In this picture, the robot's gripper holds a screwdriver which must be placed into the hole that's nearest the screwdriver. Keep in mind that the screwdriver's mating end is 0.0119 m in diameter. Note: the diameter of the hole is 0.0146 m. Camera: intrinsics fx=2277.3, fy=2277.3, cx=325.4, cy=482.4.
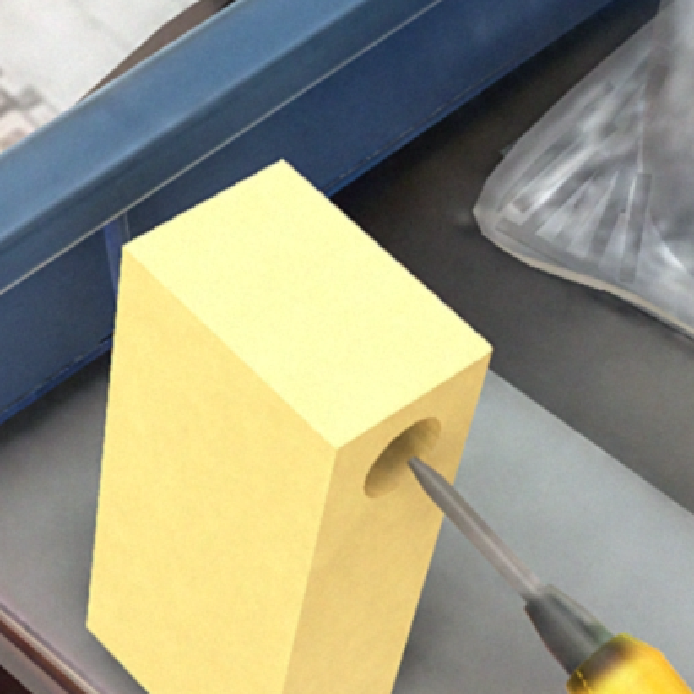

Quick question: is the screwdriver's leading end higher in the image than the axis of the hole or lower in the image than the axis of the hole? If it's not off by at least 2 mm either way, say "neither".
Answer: neither
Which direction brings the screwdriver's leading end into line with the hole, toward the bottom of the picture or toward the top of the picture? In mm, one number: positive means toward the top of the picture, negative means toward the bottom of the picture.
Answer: -1
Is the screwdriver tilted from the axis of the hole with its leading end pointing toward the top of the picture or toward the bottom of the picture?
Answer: up
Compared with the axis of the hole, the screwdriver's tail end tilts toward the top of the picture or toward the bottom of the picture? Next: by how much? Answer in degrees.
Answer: down, 4°
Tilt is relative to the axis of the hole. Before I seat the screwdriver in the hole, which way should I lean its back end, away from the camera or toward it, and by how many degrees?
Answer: Toward the camera, by 5 degrees.
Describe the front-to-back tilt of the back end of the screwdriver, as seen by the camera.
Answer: Leaning away from the camera
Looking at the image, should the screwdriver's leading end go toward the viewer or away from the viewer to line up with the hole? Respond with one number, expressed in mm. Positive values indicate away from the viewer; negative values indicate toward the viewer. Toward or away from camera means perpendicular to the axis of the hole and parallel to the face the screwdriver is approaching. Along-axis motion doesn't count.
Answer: +1
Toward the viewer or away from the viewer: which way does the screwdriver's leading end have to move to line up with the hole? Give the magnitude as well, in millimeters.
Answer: away, 1 mm
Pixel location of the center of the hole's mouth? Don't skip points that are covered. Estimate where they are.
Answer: [402, 458]
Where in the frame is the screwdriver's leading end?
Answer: [411, 459]
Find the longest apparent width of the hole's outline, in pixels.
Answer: 104 px
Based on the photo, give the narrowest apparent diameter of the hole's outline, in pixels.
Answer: 38 px
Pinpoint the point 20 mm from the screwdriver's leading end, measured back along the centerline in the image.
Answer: [506, 563]
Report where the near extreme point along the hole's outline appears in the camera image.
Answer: [388, 444]
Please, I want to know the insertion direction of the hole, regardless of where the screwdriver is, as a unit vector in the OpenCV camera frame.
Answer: [-0.67, -0.64, 0.38]
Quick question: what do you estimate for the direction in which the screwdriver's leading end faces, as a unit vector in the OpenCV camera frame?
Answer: [-0.64, -0.71, 0.30]
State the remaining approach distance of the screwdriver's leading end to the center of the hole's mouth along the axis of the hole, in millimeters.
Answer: 1 mm
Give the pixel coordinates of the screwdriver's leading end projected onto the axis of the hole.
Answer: [409, 464]
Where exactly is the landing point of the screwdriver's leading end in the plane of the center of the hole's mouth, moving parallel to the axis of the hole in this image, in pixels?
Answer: [404, 453]
